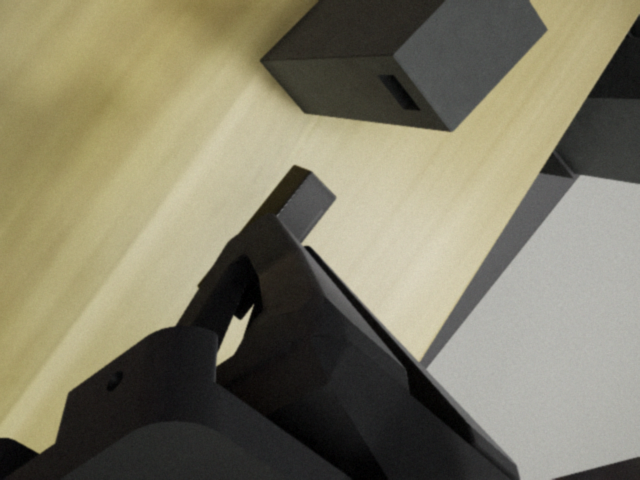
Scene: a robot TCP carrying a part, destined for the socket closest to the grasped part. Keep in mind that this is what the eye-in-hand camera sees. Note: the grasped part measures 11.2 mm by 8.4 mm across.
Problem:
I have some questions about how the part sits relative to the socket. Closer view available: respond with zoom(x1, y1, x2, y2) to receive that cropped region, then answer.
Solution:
zoom(230, 40, 450, 260)
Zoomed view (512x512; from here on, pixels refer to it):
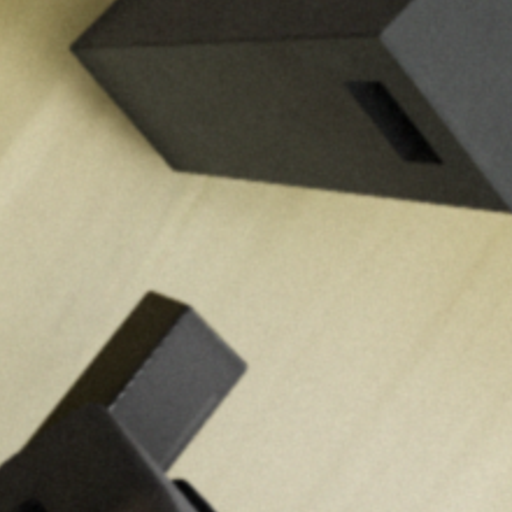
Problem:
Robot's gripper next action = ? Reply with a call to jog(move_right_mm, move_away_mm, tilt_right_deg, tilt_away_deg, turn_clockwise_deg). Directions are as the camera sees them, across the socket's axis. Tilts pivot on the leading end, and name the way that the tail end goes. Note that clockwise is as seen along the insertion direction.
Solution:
jog(-0.3, -2.7, -5, 1, -11)
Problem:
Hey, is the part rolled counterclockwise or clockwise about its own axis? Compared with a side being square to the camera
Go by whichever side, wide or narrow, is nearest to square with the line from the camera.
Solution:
clockwise
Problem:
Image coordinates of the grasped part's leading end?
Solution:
[199, 327]
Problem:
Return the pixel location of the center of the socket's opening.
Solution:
[392, 122]
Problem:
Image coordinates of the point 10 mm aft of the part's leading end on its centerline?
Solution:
[142, 400]
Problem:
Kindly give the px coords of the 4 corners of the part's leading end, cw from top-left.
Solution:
[148, 287], [189, 303], [251, 367], [209, 350]
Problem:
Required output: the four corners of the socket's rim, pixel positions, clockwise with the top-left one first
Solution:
[341, 81], [380, 81], [445, 164], [403, 161]
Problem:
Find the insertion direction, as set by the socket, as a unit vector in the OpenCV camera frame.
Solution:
[0.68, -0.72, 0.14]
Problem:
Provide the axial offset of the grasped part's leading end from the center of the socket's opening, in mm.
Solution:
30.3 mm
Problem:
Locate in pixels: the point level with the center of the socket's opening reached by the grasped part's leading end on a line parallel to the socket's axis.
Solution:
[388, 130]
